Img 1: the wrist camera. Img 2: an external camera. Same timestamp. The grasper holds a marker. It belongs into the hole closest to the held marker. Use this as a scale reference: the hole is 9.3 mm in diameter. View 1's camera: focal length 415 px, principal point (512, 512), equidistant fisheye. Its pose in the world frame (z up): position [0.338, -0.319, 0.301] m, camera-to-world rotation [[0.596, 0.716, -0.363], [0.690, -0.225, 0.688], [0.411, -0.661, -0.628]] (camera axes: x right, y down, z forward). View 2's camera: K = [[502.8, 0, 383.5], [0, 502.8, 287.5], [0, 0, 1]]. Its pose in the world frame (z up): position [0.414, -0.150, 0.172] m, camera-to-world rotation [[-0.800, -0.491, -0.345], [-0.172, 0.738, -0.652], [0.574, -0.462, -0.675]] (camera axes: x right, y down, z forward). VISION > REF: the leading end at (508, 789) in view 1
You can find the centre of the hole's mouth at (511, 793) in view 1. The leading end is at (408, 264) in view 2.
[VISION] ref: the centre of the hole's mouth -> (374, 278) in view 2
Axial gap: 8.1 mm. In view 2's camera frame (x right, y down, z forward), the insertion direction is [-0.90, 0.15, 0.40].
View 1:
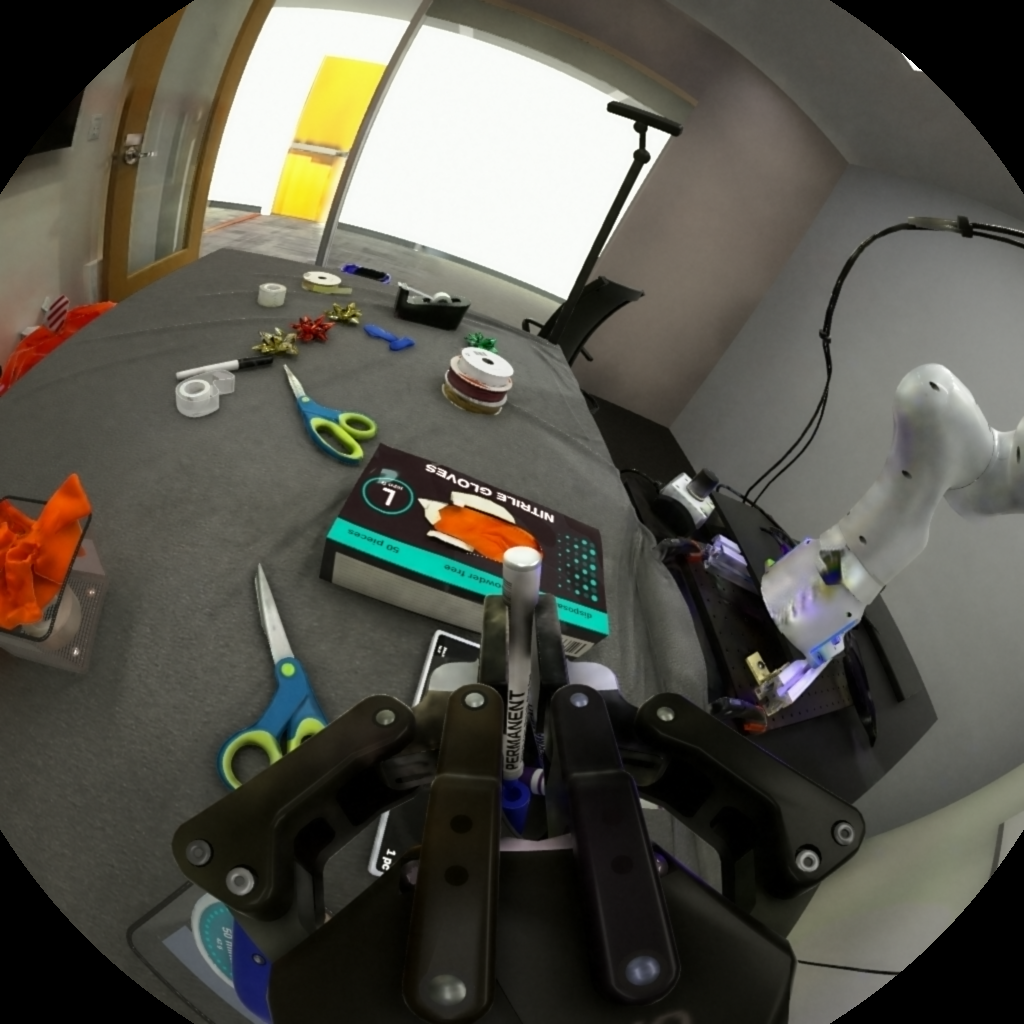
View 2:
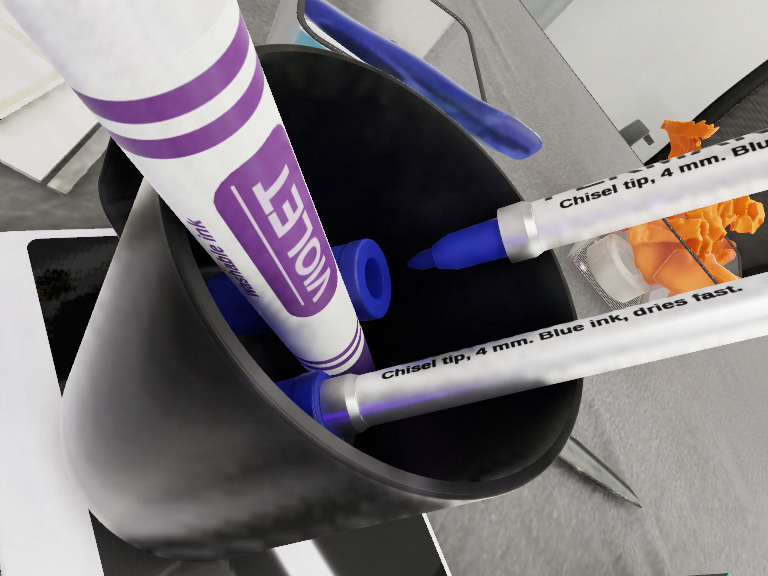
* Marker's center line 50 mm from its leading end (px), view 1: (511, 739)
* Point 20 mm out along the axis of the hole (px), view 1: (513, 774)
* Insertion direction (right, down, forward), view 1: [-0.05, 0.93, 0.35]
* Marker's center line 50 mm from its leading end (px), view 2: (642, 197)
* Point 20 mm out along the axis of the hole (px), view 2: (456, 264)
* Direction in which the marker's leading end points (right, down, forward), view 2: [-0.89, 0.24, 0.39]
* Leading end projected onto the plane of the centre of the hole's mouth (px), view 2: (377, 270)
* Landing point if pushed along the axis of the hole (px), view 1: (507, 796)

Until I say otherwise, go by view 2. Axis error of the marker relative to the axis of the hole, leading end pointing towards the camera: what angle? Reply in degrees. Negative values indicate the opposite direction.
+1

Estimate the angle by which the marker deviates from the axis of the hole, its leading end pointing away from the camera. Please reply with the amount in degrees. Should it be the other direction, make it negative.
-1

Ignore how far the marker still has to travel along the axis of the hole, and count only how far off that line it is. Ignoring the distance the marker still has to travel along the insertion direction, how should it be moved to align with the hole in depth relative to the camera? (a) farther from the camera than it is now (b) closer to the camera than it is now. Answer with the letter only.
b

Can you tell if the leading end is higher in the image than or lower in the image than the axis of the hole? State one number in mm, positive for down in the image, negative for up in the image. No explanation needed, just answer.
-1.8

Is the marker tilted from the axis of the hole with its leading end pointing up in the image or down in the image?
Down

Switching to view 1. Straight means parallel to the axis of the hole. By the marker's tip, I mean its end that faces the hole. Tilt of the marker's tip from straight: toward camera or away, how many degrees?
Away, 6°

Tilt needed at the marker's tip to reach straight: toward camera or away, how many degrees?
Toward, 6°
